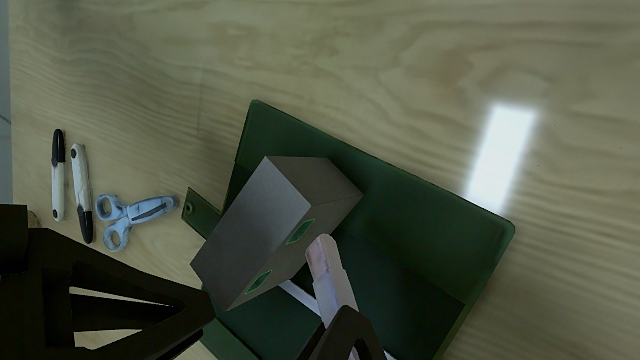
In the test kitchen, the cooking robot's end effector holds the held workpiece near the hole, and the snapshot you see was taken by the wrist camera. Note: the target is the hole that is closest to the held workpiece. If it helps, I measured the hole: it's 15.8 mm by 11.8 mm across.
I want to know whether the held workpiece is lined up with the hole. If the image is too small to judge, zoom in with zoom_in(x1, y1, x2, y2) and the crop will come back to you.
zoom_in(250, 190, 390, 330)
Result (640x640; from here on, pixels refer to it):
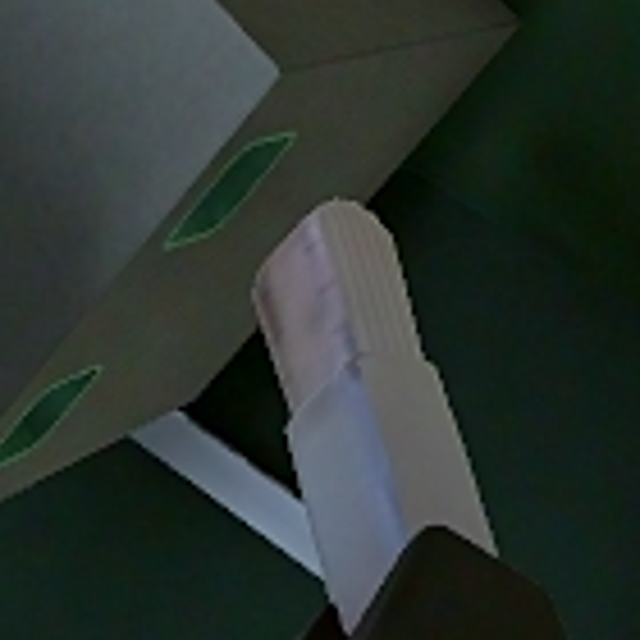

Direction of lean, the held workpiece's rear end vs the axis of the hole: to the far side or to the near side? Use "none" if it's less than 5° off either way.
Near side

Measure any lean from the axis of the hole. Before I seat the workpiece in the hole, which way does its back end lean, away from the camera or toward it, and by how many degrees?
Toward the camera, by 23 degrees.

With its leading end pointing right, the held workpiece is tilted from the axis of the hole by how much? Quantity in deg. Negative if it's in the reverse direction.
22

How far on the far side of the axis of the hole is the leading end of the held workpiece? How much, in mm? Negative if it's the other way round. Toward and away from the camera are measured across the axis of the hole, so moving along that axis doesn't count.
1

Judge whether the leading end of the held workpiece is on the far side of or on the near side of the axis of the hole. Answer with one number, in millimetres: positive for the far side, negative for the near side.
1

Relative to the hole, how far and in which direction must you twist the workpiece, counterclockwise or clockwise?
Twist it 9° clockwise.
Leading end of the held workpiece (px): (312, 235)
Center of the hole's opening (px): (230, 189)
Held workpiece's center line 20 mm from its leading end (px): (359, 396)
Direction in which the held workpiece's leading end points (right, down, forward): [-0.24, -0.71, 0.66]
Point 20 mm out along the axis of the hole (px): (348, 324)

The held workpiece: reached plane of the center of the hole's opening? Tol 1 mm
No
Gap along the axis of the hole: 10 mm
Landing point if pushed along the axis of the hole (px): (254, 170)
